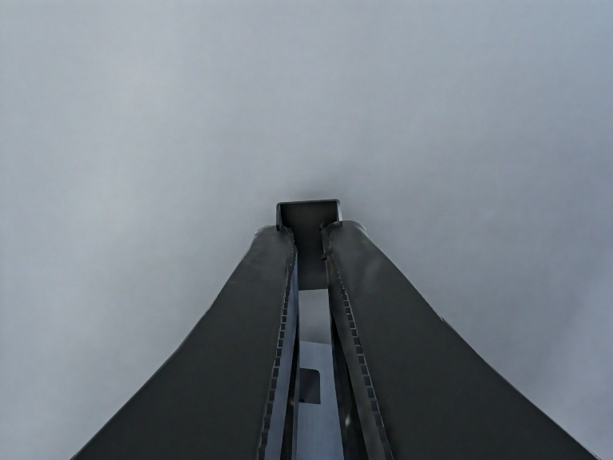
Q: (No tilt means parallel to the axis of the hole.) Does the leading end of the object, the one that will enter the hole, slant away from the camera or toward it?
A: away
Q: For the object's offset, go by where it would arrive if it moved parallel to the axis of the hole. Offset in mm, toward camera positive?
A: -9.1 mm
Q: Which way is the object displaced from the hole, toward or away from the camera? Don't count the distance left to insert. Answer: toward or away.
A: away
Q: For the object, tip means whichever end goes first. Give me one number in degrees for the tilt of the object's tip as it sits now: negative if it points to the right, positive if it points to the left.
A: -15°
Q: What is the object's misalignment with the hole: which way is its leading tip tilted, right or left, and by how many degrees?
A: Right, 15 degrees
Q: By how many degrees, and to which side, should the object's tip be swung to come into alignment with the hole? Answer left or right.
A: 15 degrees, left
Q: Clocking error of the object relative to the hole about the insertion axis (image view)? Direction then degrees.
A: CCW 2 deg
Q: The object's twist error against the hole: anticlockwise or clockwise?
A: The twist error is anticlockwise.
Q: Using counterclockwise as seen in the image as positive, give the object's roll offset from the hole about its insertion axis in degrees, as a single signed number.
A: 2
